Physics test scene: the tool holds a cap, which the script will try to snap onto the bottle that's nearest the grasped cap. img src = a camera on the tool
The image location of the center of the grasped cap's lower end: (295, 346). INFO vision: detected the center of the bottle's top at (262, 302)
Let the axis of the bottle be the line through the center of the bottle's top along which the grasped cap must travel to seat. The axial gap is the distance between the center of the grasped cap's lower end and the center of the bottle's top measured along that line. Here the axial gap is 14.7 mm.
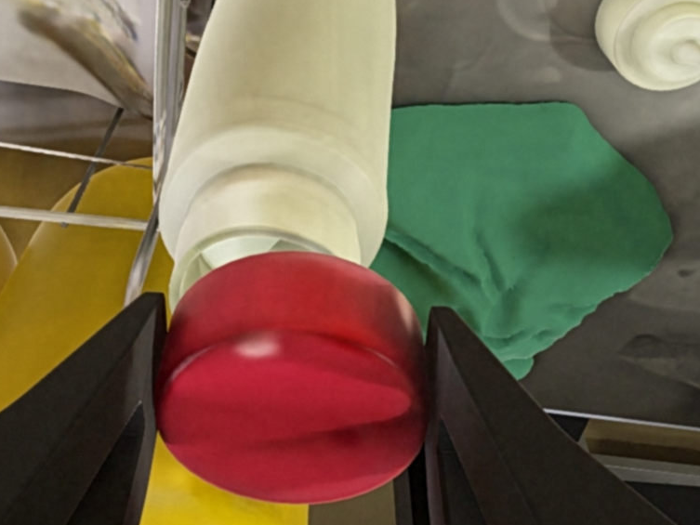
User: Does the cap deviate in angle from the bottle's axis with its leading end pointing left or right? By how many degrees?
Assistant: 0 deg
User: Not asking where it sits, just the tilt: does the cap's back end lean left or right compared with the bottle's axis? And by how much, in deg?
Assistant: 0 deg
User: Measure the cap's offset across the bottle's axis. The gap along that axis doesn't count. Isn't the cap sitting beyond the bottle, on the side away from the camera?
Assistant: No
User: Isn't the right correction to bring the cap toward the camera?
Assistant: No
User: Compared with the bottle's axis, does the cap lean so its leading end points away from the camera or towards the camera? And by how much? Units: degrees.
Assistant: 1 deg towards
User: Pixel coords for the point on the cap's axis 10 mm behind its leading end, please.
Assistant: (292, 403)
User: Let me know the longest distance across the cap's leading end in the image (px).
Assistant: 254
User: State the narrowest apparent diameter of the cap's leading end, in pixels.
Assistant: 177
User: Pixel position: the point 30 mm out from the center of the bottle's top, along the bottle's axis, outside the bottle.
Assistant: (243, 462)
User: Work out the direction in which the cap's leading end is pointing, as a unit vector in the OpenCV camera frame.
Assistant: [0.03, -0.50, 0.87]
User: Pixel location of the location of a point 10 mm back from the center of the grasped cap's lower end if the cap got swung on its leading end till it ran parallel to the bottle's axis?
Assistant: (292, 402)
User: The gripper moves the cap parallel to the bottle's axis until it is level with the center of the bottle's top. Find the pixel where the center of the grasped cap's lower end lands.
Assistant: (299, 277)
